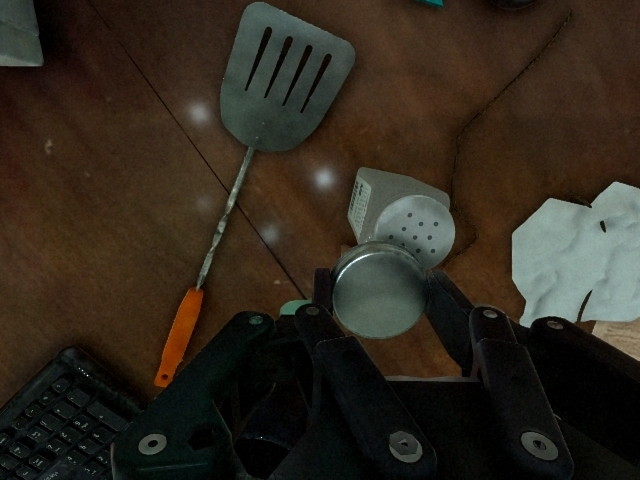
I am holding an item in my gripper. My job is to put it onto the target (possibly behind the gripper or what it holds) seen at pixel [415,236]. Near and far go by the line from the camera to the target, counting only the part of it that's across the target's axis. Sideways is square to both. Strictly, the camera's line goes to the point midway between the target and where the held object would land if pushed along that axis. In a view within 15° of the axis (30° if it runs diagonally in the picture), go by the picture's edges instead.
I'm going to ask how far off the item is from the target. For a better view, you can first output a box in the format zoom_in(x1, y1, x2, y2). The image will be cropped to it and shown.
zoom_in(220, 80, 530, 390)
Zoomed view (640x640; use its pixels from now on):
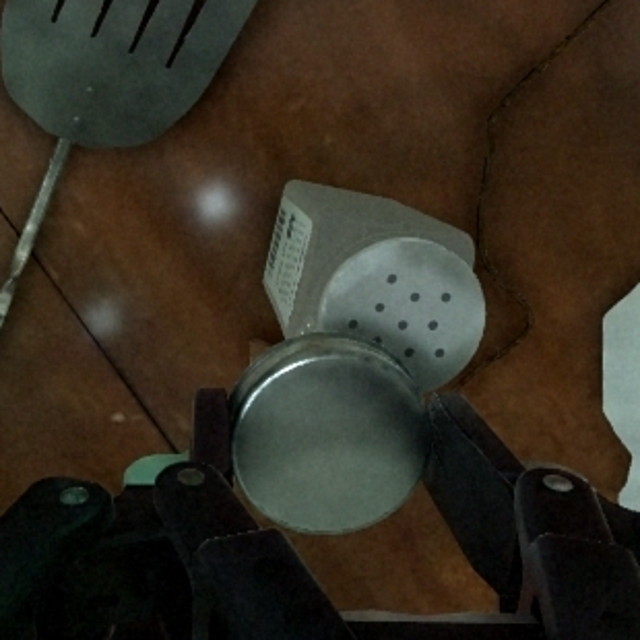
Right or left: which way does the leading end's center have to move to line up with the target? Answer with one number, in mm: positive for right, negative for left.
27.5
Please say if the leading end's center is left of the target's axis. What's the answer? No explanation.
Yes
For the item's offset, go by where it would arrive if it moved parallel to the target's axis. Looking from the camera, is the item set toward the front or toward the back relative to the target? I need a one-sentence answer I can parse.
It is set toward the back.
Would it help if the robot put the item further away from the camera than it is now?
No
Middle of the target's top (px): (403, 322)
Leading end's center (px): (323, 425)
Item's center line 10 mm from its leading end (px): (330, 445)
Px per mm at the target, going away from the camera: 4.0
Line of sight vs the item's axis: 26.7 degrees
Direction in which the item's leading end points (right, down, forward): [-0.01, -0.31, 0.95]
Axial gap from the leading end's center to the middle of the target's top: 14.6 mm
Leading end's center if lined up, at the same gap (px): (420, 341)
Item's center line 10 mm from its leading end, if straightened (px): (330, 444)
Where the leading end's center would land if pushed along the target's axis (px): (313, 400)
